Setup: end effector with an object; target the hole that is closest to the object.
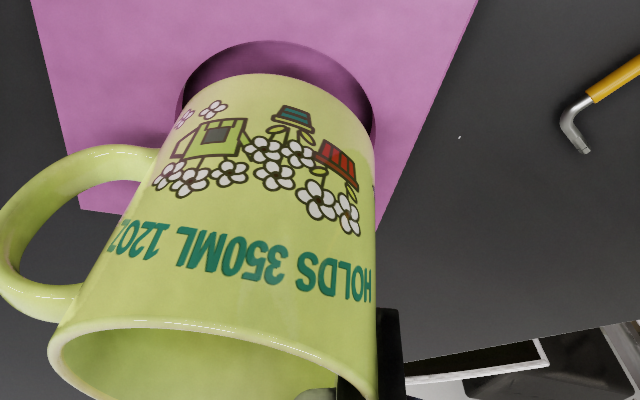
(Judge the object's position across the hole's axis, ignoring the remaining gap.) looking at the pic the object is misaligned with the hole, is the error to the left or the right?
to the right

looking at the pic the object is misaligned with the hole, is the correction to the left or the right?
to the left

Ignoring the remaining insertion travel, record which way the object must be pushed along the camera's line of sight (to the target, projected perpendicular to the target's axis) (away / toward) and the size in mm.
Toward, 6 mm

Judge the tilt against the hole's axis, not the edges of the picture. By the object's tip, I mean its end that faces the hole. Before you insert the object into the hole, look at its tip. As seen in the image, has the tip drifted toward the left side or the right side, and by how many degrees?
The right side, 5 degrees

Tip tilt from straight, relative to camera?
6° toward the camera.

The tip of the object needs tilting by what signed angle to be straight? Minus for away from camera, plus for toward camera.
-6°

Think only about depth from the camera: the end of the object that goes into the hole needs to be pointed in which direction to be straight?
Away from the camera
